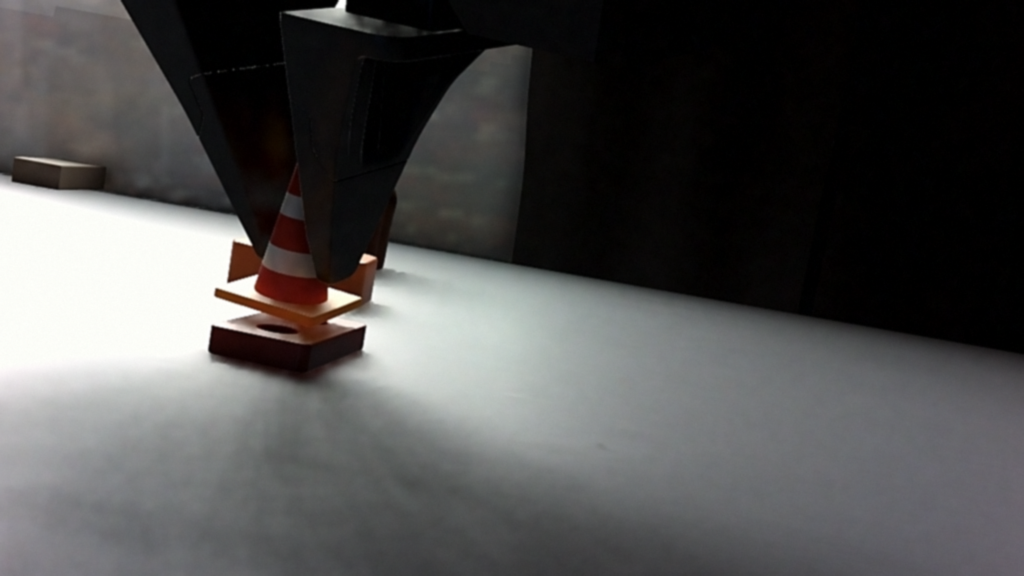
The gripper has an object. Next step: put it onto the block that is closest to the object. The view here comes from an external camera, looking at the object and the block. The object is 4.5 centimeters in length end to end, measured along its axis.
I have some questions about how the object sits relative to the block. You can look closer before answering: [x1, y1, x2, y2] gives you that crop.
[150, 170, 430, 450]
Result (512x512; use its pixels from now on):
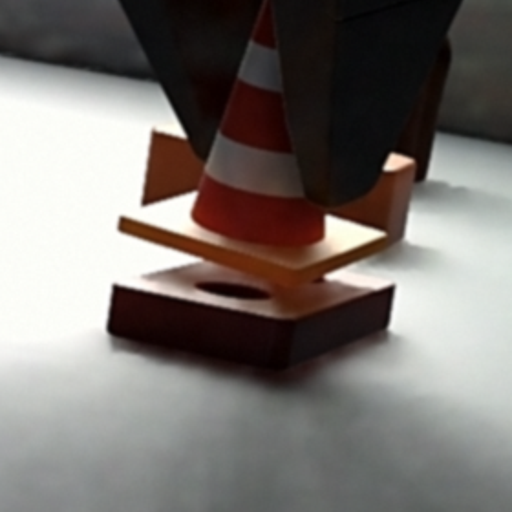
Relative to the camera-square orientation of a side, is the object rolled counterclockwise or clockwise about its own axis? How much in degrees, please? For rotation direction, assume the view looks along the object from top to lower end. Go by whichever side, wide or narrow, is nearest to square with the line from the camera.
Clockwise, 27°
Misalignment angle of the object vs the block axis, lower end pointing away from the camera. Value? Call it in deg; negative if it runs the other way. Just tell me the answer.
8
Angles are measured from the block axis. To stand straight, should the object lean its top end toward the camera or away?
away
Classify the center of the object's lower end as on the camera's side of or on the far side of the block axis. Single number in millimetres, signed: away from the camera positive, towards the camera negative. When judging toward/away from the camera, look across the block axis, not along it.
5.2
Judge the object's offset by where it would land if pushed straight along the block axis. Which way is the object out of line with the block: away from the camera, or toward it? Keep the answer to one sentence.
It is out of line away from the camera.
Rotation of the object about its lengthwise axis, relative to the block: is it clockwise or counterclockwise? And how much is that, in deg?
Clockwise, 6°
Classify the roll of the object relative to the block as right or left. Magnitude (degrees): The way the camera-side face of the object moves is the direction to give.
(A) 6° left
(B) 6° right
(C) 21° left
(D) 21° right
A
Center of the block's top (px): [263, 281]
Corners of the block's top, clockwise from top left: [106, 282], [239, 248], [399, 281], [292, 321]
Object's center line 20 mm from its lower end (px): [278, 105]
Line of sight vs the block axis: 80°
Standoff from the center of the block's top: 4.6 mm
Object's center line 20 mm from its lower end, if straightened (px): [276, 102]
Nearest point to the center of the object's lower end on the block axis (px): [268, 249]
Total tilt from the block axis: 8°
